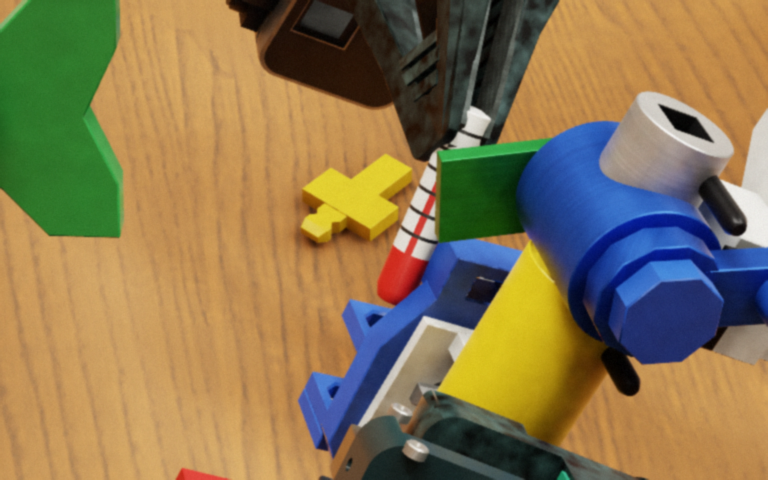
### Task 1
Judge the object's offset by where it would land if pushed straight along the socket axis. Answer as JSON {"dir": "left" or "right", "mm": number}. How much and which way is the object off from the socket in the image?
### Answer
{"dir": "left", "mm": 2.1}
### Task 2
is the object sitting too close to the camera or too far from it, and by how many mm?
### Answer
too close to the camera, 7.9 mm
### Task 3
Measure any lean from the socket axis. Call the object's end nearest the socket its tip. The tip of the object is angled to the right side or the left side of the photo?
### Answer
It is angled to the right side.
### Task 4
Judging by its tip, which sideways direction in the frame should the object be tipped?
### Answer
Left
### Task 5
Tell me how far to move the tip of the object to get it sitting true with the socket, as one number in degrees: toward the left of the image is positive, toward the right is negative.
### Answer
5°
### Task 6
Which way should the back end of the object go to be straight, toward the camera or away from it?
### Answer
Toward the camera, by 13°.
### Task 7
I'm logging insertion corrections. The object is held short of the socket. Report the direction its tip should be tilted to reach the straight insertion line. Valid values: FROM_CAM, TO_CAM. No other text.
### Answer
FROM_CAM
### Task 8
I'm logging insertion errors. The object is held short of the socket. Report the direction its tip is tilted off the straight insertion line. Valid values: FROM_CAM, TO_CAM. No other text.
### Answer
TO_CAM
